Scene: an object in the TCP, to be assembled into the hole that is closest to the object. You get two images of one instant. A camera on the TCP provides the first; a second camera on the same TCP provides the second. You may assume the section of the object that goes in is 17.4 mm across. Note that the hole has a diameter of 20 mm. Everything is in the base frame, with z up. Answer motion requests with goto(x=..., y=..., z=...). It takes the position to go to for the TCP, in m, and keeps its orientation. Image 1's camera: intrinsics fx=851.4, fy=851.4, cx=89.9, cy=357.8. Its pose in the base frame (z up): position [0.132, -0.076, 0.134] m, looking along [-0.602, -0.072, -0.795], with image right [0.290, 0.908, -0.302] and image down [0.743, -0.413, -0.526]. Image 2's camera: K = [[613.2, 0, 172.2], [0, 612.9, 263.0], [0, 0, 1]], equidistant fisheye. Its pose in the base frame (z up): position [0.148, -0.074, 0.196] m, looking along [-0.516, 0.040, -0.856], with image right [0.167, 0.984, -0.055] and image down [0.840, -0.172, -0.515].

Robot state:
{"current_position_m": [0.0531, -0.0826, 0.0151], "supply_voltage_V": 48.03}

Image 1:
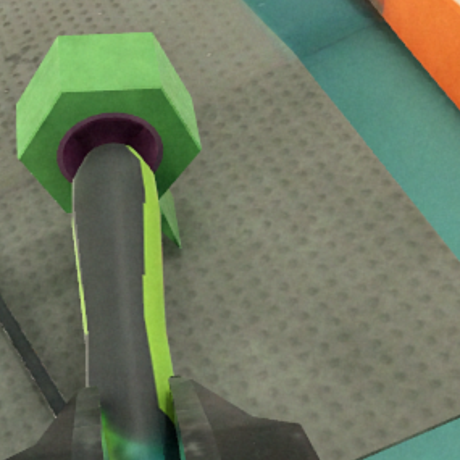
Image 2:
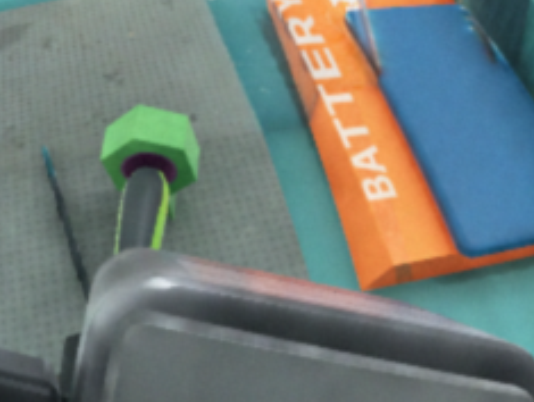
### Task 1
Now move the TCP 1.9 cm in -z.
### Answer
goto(x=0.0531, y=-0.0826, z=-0.0039)
